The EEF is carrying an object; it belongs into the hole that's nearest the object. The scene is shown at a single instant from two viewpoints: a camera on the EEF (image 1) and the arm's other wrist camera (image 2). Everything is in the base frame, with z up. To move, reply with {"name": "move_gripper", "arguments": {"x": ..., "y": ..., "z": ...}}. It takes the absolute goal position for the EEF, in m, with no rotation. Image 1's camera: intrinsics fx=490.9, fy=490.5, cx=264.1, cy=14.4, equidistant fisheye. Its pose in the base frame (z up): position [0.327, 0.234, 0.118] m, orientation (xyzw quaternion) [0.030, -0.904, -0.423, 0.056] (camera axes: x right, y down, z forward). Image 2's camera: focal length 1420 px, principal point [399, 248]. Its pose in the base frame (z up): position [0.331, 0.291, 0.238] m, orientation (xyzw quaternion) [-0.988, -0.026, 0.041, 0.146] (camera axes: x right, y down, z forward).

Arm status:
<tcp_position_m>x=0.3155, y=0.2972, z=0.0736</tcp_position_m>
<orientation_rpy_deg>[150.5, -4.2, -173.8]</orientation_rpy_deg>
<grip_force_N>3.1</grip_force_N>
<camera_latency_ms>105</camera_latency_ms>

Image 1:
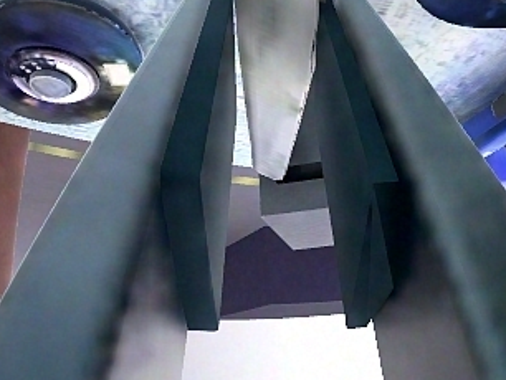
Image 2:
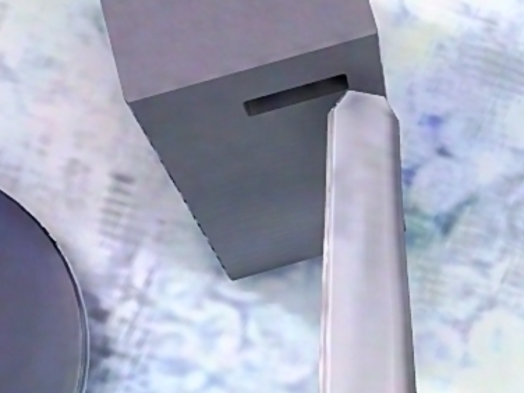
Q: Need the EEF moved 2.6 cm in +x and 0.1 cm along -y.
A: {"name": "move_gripper", "arguments": {"x": 0.3415, "y": 0.2962, "z": 0.0736}}

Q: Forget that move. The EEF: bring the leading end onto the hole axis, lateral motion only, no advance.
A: {"name": "move_gripper", "arguments": {"x": 0.3076, "y": 0.2944, "z": 0.0741}}
